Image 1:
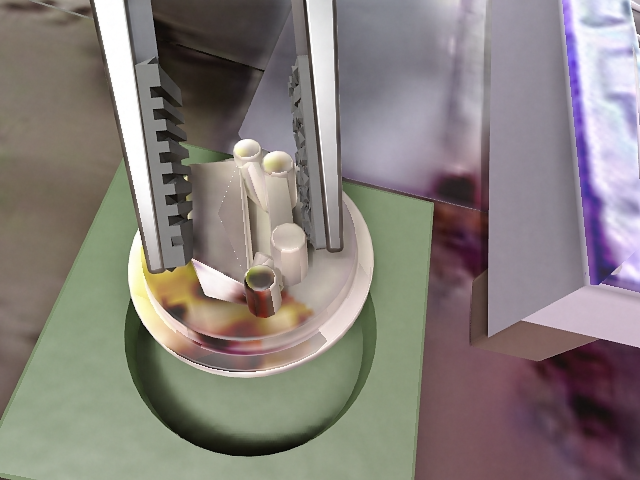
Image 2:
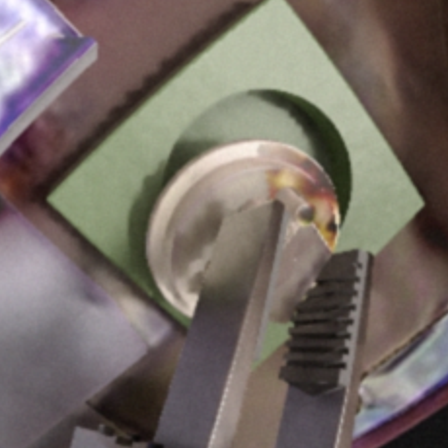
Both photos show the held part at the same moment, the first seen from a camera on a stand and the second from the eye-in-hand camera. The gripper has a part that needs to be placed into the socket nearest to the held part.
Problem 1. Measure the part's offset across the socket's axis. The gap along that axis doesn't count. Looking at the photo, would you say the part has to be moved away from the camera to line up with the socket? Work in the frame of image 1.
No

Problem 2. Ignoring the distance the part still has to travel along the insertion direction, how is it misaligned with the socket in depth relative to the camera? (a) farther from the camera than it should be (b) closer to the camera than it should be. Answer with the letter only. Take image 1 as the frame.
a

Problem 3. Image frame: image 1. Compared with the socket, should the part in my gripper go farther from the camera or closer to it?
It should go closer to the camera.

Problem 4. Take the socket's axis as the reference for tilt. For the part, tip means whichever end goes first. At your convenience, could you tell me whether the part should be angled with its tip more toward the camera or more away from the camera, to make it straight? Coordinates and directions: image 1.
Away

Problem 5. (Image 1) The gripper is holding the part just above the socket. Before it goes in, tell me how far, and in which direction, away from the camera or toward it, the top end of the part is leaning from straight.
4.1 degrees, away from the camera

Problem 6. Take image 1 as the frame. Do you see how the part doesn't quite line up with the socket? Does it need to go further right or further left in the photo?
It needs to go further right.

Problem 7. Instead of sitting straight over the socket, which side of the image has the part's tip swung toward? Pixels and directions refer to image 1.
Right
